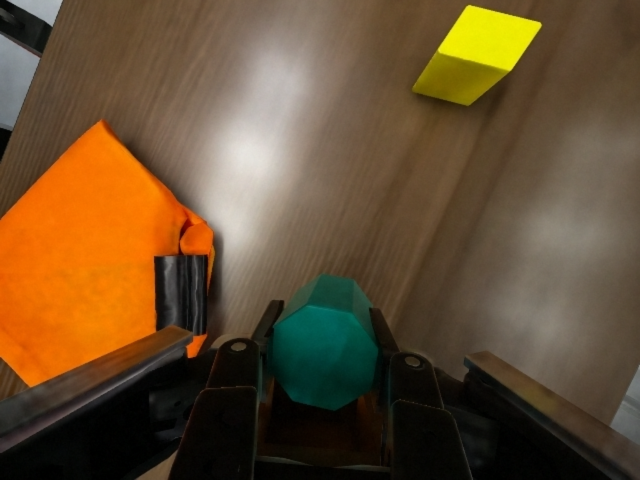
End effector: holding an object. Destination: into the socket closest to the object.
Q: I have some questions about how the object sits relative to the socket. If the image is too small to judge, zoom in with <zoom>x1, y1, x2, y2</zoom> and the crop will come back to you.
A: <zoom>220, 210, 470, 460</zoom>
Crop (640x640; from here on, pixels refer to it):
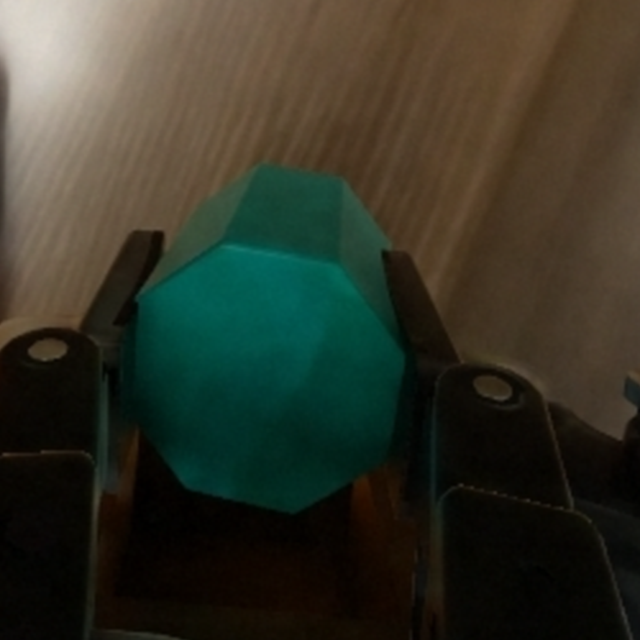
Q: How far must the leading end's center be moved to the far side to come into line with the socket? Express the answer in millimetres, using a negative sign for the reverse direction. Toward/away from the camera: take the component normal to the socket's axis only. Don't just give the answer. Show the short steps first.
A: Leading end at (258, 415), socket at (246, 498)
Gap along the axis ≈ 11.2 mm
Pushed straight in, it lands at (252, 480)
Its miss has a component of 18.4 px to the far side
Scale that way ≈ 3.81 px/mm
Offset = 18.4 / 3.81 = 4.8 mm
So: -4.8
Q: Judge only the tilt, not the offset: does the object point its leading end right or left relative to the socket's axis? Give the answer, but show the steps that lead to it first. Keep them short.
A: Leading end at (258, 415)
30 mm back along its center line: (285, 247)
If it were straight, that would be at (274, 238)
The difference has a component of 11.0 px right
At about 6.16 px/mm, that's 11.0 / 6.16 = 1.8 mm
Its rear end leans asin(1.8 / 30) = 3° that way, so its leading end points left
So: left
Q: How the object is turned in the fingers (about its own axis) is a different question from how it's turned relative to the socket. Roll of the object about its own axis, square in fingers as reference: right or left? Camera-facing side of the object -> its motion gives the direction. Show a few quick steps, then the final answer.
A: Across its leading end, its midline runs from (204, 403) to (313, 427)
Square in the fingers, that would run from (203, 407) to (313, 423)
So it's rolled about 6° left
So: left
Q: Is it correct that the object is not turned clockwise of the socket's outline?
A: No
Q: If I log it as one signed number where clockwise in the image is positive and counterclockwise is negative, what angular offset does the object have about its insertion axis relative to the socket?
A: 7°
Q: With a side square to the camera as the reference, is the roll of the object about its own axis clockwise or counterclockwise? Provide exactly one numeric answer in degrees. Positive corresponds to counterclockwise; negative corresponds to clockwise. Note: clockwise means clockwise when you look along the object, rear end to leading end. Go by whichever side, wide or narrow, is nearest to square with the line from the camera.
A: -2
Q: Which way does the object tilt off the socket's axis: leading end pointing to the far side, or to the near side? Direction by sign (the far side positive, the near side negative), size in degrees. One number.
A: 7
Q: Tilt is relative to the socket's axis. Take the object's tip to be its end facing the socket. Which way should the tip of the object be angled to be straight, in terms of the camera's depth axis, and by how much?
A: Toward the camera, 7°
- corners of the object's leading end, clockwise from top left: (225, 342), (318, 362), (304, 520), (174, 489)
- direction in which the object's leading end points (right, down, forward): [-0.14, 0.98, 0.16]
